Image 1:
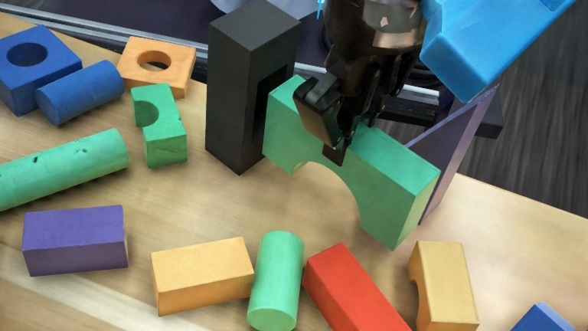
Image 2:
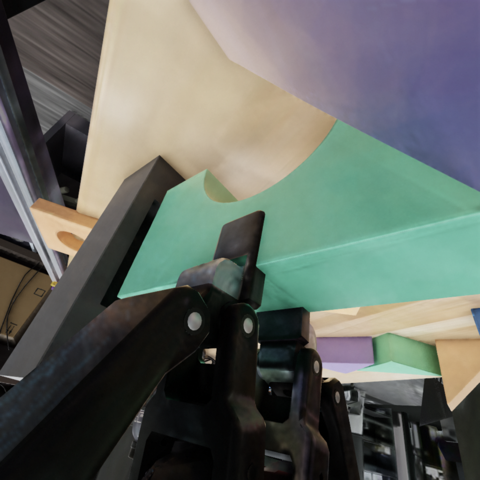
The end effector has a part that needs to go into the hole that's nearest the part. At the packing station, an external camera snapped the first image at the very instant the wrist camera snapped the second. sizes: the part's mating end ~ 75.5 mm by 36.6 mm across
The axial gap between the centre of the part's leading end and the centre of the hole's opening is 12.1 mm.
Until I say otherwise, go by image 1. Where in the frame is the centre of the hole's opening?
[268, 105]
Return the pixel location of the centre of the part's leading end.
[278, 114]
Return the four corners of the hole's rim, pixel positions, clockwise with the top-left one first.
[257, 82], [287, 63], [278, 126], [251, 145]
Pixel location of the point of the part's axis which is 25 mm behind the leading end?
[299, 129]
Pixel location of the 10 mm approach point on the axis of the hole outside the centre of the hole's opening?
[276, 111]
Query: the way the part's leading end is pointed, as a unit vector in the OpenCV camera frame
[-0.74, -0.55, 0.38]
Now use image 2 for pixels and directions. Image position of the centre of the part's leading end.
[168, 253]
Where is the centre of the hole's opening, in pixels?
[155, 261]
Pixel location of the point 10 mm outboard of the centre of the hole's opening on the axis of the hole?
[165, 257]
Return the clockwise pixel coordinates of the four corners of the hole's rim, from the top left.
[154, 198], [193, 231], [156, 332], [99, 304]
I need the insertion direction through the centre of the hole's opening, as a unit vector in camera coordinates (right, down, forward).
[-0.78, 0.25, 0.58]
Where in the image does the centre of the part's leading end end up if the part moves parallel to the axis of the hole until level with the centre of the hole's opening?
[156, 257]
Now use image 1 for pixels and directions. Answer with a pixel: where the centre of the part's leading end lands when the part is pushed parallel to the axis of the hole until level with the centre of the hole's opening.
[268, 107]
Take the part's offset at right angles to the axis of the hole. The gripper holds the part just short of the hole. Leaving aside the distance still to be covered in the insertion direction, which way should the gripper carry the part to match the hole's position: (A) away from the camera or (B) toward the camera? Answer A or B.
B
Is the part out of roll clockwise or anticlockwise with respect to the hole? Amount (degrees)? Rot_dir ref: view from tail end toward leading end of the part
Anticlockwise, 0.9°
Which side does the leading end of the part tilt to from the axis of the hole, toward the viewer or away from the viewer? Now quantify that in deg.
Away, 0.4°
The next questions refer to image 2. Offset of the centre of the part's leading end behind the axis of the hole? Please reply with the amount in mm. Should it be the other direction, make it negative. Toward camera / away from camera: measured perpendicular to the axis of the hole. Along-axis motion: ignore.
1.9
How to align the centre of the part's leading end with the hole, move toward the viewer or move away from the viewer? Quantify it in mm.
Toward, 1.9 mm
